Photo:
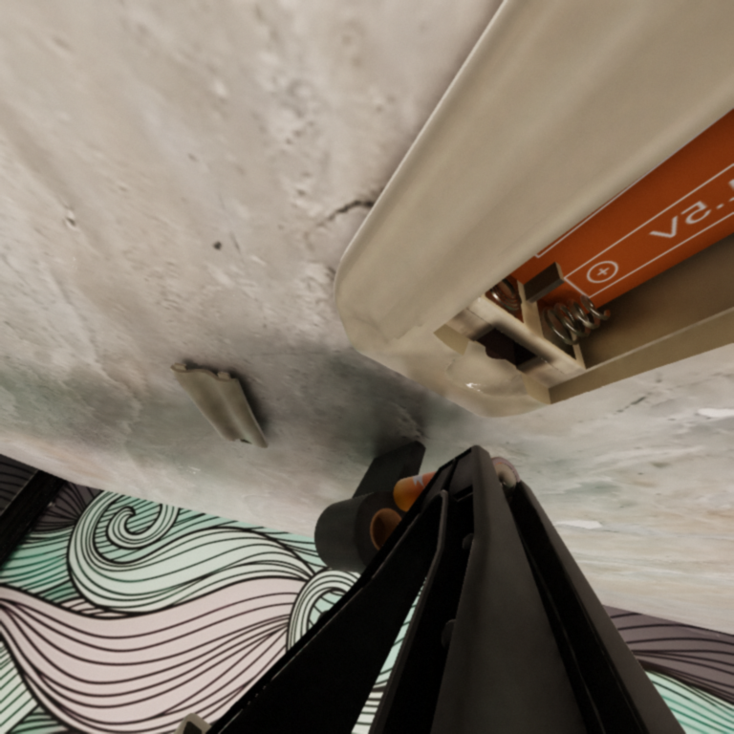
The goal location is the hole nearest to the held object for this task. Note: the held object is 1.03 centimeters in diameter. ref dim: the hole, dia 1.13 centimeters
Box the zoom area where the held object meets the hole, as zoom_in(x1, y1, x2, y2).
zoom_in(330, 410, 490, 570)
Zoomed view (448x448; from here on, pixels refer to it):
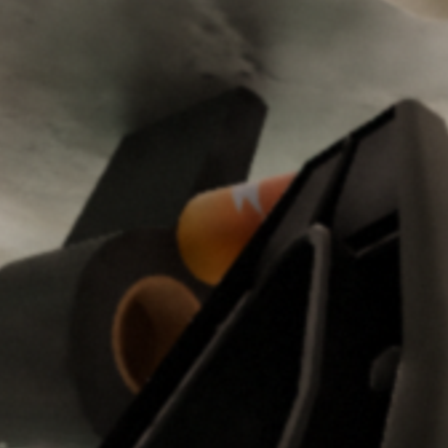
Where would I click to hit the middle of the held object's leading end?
[212, 238]
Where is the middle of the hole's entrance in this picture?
[162, 338]
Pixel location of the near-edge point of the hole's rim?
[119, 347]
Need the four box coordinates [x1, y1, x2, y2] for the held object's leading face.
[174, 192, 248, 285]
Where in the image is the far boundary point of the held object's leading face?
[248, 233]
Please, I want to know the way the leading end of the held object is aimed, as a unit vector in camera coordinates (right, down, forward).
[-0.41, 0.41, 0.82]
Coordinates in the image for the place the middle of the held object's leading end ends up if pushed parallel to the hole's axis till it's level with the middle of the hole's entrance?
[207, 239]
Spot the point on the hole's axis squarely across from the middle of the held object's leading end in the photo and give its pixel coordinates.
[167, 338]
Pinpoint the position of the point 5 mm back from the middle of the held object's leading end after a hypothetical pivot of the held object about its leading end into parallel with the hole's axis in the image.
[237, 232]
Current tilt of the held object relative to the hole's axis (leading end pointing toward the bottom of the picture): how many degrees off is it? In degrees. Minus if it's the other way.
-2
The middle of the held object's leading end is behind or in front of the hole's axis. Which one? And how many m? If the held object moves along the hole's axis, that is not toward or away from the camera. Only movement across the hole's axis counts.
Behind, 0.0085 m
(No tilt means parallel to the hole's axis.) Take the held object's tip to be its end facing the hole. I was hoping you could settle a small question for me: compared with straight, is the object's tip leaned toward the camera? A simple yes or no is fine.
No
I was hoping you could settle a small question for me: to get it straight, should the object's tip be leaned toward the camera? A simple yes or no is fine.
Yes
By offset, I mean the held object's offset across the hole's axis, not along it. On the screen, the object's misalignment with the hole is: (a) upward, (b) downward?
(a) upward
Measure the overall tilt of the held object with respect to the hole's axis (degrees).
6°
